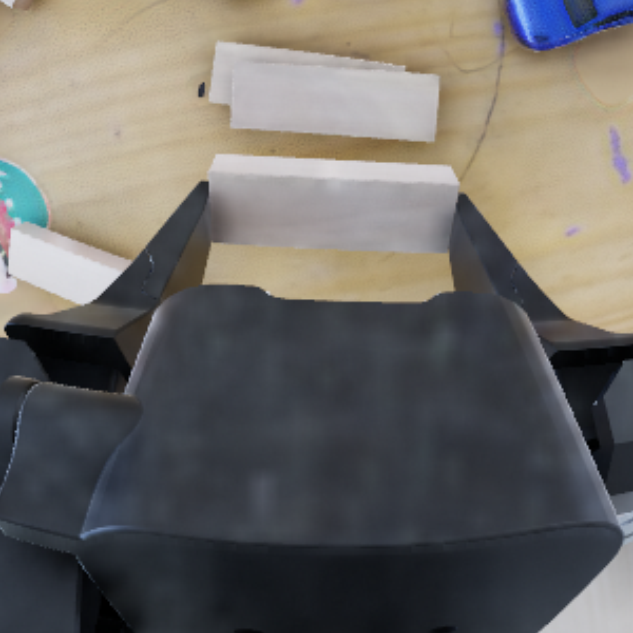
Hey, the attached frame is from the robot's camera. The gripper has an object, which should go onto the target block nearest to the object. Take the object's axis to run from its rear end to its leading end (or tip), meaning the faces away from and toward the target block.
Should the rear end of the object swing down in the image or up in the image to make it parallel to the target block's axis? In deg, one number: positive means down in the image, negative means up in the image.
-15
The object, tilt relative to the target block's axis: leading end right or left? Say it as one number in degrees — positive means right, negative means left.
-4
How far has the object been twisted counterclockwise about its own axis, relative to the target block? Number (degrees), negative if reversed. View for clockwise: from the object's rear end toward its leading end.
0
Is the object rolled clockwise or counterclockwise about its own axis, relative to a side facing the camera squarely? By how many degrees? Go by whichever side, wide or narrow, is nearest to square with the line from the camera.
5° clockwise
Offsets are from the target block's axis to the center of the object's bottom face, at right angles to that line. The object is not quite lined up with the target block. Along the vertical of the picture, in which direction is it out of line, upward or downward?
Downward
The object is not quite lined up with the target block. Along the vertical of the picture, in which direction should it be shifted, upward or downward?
Upward
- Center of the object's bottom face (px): (332, 194)
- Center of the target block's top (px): (334, 101)
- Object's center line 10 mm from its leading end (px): (332, 208)
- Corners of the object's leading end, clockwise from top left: (216, 152), (450, 164), (439, 232), (219, 221)
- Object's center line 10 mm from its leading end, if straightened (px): (330, 201)
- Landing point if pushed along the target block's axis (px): (335, 182)
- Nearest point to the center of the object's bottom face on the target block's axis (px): (330, 103)
